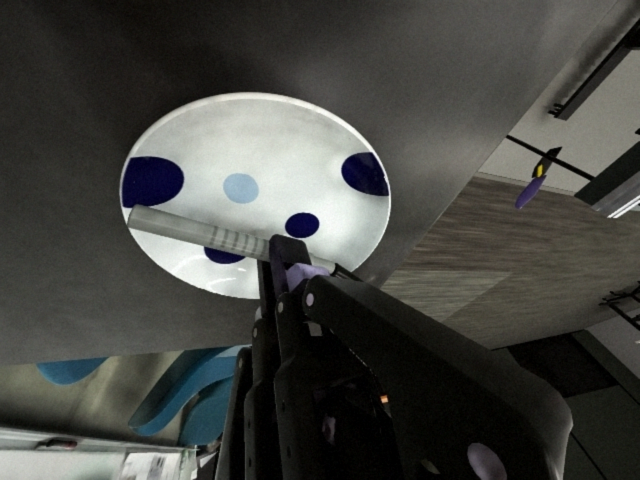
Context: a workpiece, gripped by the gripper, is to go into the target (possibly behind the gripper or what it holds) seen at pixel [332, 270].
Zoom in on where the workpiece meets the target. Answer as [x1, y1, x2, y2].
[280, 240, 380, 340]
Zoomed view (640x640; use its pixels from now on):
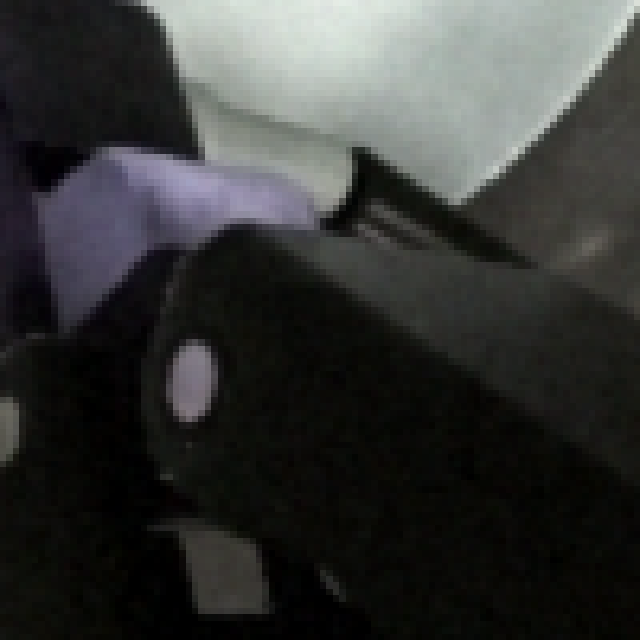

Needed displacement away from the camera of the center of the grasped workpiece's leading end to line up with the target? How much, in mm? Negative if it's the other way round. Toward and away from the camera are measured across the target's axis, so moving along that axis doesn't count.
5.8

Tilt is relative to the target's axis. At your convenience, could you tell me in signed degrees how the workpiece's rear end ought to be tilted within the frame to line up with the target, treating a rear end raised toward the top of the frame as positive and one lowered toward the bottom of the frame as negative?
+15°

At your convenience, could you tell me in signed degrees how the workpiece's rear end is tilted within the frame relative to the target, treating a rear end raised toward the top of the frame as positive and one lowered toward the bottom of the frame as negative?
-15°

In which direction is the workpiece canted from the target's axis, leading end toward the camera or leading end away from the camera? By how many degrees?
Away, 5°

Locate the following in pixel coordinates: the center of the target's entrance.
(336, 193)

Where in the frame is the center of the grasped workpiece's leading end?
(326, 174)

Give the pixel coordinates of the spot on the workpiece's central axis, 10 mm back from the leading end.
(250, 154)

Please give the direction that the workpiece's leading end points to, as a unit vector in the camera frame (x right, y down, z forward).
[0.79, 0.27, 0.55]

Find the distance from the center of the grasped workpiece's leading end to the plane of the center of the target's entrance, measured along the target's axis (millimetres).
6.7 mm

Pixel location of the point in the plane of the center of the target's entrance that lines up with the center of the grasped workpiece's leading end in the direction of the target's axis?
(368, 203)
